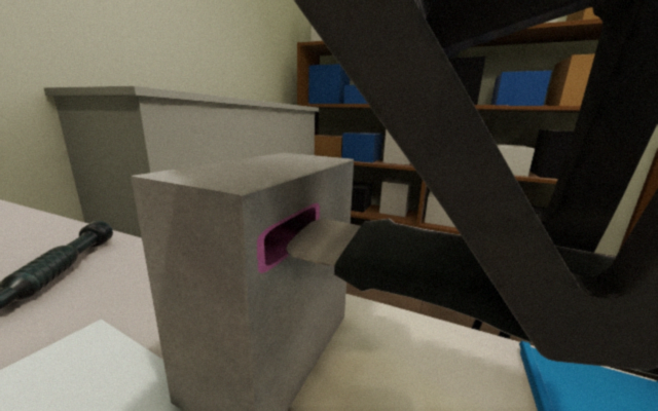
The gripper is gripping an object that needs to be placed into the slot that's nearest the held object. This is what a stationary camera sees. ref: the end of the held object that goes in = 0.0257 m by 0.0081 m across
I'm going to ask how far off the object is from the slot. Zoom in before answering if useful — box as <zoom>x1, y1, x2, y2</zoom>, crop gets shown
<zoom>190, 31, 570, 411</zoom>
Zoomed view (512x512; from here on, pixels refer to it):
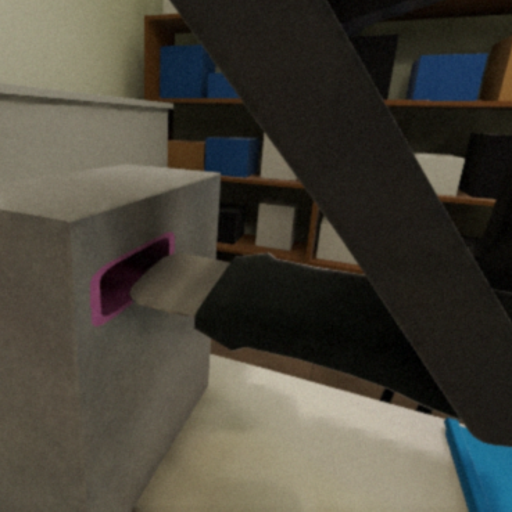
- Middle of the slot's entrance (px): [139, 272]
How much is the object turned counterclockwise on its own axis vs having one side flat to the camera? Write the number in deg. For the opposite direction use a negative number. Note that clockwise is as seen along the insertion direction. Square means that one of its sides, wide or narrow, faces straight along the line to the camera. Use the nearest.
34
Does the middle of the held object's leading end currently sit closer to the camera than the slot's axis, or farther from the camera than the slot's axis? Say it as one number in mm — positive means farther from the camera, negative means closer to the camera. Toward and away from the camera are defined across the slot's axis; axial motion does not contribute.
-0.1
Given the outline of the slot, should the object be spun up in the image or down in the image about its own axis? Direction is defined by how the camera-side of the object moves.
Up
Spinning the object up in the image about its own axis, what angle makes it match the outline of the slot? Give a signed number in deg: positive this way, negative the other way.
8
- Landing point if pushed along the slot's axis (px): [140, 270]
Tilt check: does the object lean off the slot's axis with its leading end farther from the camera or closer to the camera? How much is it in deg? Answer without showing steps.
Closer, 1 degree
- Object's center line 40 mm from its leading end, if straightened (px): [346, 315]
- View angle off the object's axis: 63 degrees
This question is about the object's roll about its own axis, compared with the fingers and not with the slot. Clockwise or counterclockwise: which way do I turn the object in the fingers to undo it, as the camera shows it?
clockwise
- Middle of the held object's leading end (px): [147, 272]
